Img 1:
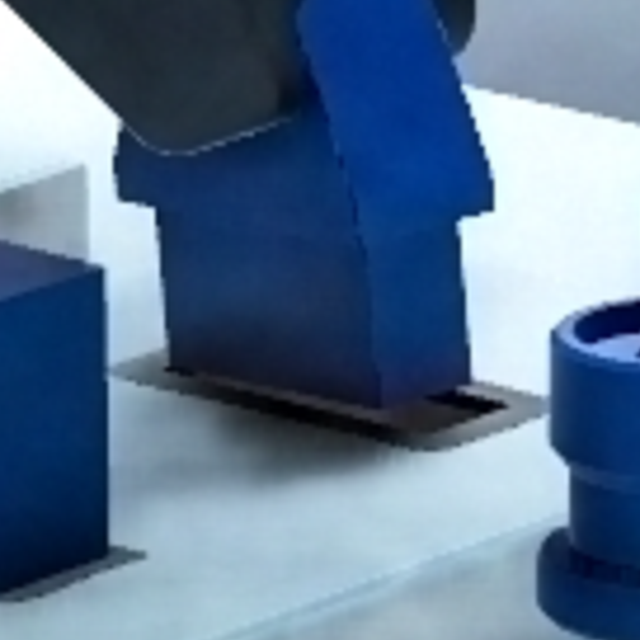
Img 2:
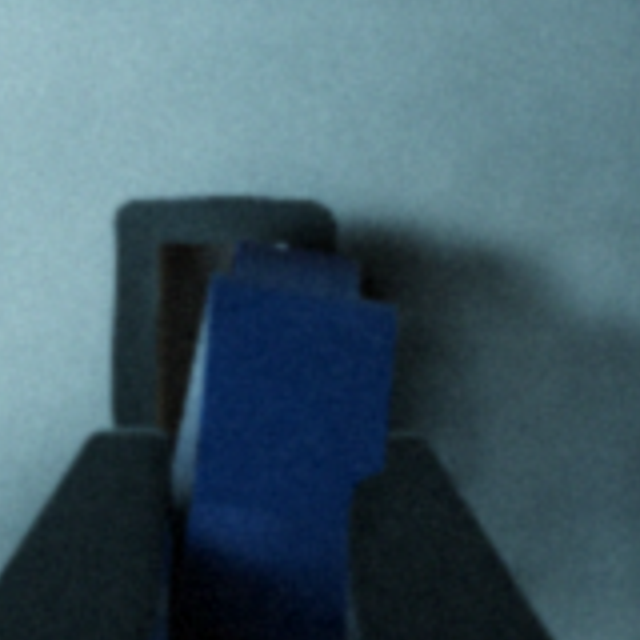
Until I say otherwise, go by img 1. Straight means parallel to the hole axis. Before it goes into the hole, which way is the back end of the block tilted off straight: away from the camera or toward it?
The back end is tilted 3° away from the camera.

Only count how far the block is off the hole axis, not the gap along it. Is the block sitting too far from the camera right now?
No

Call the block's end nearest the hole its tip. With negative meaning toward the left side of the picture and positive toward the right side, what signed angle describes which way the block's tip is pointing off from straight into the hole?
+5°

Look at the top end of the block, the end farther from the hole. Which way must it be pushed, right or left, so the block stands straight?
Right

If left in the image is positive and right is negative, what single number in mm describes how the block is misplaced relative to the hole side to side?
+0.9 mm
